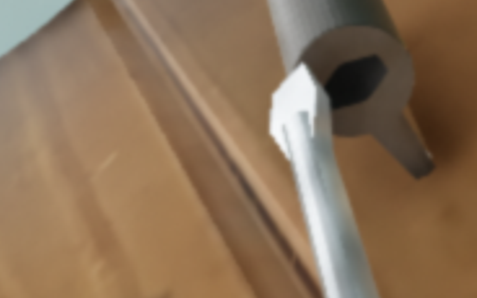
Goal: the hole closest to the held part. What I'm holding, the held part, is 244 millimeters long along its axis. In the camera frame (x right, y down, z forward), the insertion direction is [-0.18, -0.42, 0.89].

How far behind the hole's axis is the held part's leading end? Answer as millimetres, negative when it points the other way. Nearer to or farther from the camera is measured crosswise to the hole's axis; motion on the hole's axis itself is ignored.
-4.5

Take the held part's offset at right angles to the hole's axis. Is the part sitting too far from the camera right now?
No

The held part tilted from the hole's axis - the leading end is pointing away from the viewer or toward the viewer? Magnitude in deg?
Toward, 0.3 deg

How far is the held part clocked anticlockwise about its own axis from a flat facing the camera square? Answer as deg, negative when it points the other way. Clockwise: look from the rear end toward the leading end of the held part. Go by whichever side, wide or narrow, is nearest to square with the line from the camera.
33.0

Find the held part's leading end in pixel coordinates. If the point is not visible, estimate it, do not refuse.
(290, 80)

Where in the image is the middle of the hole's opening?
(353, 82)

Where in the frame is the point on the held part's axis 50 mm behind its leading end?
(341, 260)

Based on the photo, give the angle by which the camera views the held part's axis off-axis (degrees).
26.0 deg

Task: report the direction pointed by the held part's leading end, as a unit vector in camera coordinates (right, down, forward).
[-0.19, -0.42, 0.89]

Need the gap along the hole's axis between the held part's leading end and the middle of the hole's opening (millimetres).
1.7 mm

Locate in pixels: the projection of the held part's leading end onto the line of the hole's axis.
(355, 87)

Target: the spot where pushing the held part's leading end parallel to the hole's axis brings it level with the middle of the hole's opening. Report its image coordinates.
(288, 76)
